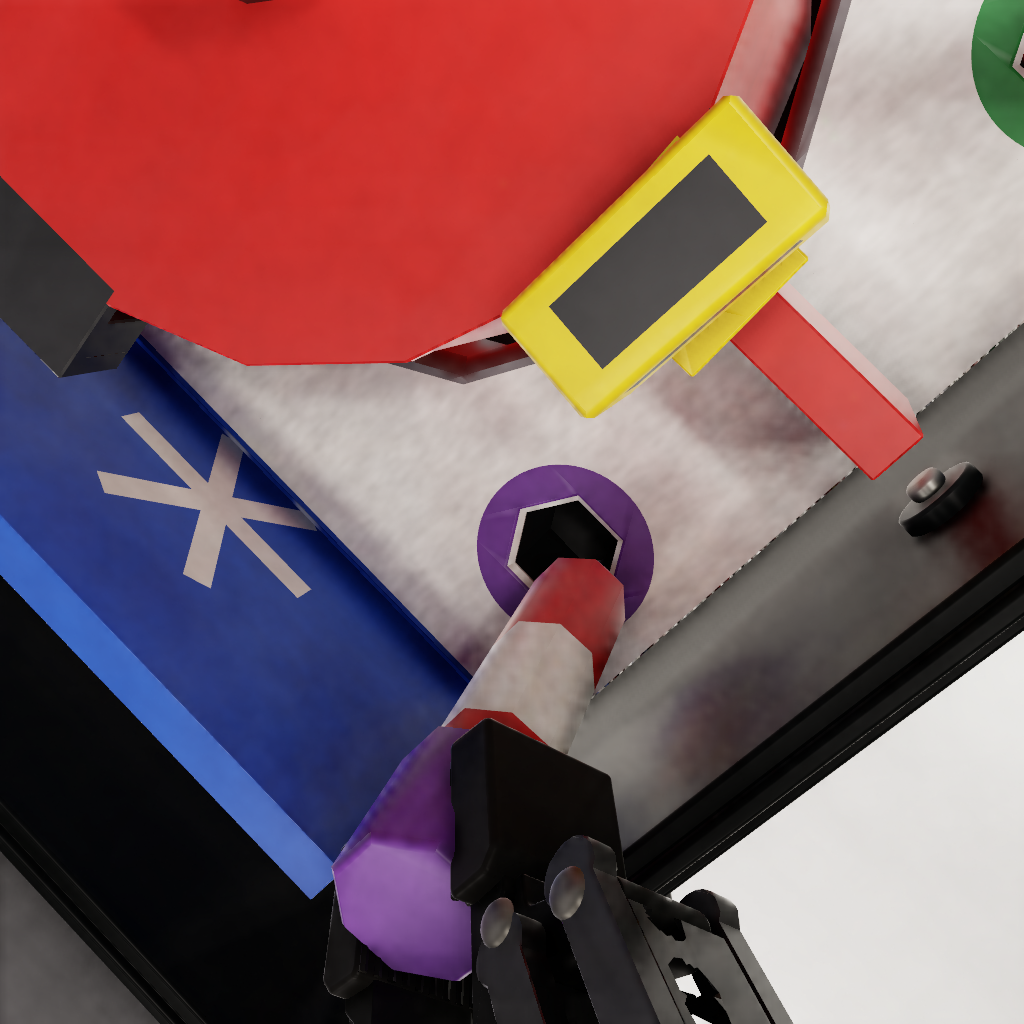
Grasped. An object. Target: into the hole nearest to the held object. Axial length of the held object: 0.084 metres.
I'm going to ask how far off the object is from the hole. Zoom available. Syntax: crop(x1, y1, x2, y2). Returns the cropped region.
crop(360, 370, 720, 730)
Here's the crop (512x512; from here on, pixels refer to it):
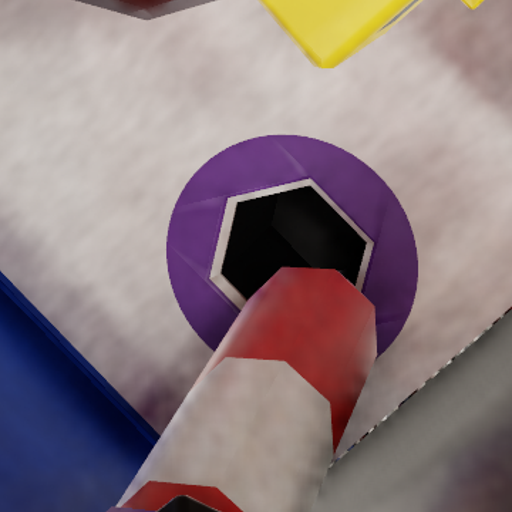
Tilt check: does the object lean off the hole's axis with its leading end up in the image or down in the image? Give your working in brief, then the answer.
Leading end at (329, 294)
30 mm back along its center line: (265, 414)
If it were straight, that would be at (266, 377)
The difference has a component of 37.9 px down in the image
At about 8.73 px/mm, that's 37.9 / 8.73 = 4.3 mm
Its tail end leans asin(4.3 / 30) = 8° that way, so its leading end points up in the image
Final answer: Up
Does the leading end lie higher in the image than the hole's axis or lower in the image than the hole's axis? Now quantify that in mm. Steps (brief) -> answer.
Leading end at (329, 294), hole at (289, 262)
Gap along the axis ≈ 1.2 mm
Pushed straight in, it lands at (331, 291)
Its miss has a component of 25.5 px down in the image
Scale that way ≈ 7.55 px/mm
Offset = 25.5 / 7.55 = 3.4 mm
Final answer: Lower, 3.4 mm
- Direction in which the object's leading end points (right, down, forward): [0.30, -0.37, 0.88]
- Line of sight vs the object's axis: 29°
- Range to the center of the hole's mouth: 18.6 cm
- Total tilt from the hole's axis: 8°
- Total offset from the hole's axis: 6.5 mm
